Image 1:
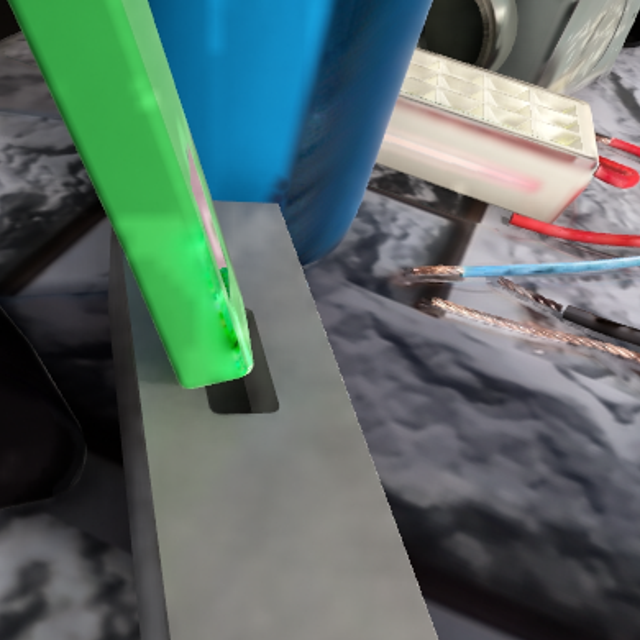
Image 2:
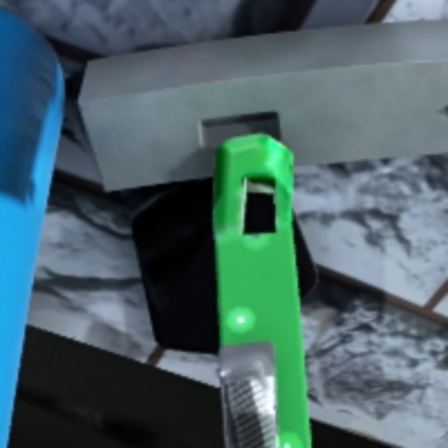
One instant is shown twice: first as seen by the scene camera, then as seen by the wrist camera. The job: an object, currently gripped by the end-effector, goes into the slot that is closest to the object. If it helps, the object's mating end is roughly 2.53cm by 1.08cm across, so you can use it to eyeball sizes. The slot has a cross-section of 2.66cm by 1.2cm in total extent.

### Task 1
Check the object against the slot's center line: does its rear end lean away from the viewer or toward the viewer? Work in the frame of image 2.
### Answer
away
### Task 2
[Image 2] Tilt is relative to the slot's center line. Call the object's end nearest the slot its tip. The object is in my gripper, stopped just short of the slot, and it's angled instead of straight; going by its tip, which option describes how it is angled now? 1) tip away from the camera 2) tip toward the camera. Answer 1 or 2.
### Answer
2
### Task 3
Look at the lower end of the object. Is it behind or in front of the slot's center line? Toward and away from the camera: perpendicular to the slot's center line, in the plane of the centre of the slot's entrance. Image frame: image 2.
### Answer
behind
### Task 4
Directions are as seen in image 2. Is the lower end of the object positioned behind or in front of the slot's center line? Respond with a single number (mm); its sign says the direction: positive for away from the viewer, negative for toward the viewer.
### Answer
+2.5
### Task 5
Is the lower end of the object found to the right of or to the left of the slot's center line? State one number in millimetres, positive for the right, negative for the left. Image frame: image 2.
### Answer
+3.5
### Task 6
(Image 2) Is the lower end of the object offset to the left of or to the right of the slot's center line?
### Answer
right
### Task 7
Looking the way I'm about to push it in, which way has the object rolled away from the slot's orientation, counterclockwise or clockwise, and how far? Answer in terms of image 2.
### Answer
Clockwise, 6°.
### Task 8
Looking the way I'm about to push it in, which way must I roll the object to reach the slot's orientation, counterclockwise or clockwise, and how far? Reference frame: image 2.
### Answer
Counterclockwise, 6°.
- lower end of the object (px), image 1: [222, 359]
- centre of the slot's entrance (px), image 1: [232, 357]
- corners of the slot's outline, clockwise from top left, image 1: [188, 306], [251, 307], [281, 412], [210, 414]
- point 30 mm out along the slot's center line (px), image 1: [264, 212]
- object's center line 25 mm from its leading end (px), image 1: [178, 243]
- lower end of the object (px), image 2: [251, 140]
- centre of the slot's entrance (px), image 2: [239, 130]
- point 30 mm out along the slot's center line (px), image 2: [242, 183]
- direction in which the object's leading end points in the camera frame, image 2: [-0.02, -0.97, 0.24]
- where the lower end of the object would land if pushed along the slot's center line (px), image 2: [250, 136]
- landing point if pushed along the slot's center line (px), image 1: [220, 370]
